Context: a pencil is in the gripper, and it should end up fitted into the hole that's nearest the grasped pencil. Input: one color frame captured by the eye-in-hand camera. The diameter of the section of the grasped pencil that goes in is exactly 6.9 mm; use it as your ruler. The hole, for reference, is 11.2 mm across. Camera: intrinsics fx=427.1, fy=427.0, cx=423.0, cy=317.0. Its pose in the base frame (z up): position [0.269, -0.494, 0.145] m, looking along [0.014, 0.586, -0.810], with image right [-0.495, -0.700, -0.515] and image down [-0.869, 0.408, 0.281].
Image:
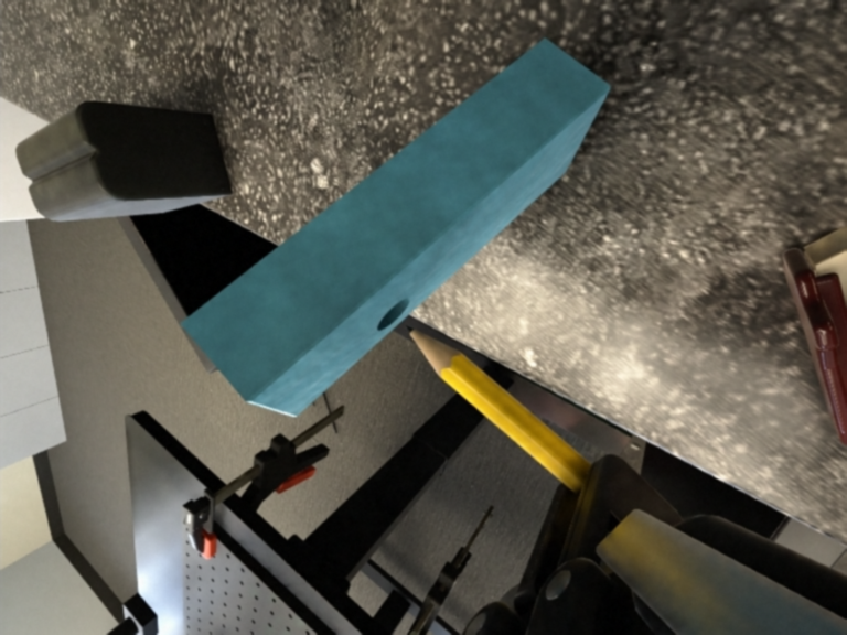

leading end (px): [405, 325]
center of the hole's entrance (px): [393, 314]
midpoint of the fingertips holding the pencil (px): [616, 498]
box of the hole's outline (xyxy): [377, 298, 409, 330]
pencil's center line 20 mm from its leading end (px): [468, 379]
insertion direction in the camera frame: [-0.70, -0.69, 0.20]
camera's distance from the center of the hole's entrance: 10.7 cm
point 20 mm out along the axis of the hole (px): [450, 371]
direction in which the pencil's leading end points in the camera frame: [-0.76, -0.65, 0.08]
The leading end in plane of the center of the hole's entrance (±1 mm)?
no
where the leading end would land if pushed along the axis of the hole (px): [391, 312]
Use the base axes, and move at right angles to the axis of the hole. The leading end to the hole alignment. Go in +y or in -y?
+y
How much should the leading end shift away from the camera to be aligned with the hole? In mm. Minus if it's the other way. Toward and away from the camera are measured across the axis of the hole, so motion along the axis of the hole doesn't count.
3
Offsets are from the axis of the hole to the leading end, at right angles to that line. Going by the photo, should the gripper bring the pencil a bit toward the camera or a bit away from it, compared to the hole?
A bit away from the camera, 3 mm.
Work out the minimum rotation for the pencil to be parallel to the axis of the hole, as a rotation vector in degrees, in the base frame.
[-3, 8, 1]
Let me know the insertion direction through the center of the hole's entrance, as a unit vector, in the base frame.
[0.94, 0.33, 0.00]
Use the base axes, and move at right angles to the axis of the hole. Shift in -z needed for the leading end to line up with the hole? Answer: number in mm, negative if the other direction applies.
2
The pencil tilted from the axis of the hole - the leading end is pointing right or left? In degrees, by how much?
left, 4°
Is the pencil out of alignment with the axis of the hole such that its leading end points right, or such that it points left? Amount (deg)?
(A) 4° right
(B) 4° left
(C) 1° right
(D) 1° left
B
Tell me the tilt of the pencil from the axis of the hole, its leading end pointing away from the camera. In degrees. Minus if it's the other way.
-7
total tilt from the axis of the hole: 8°
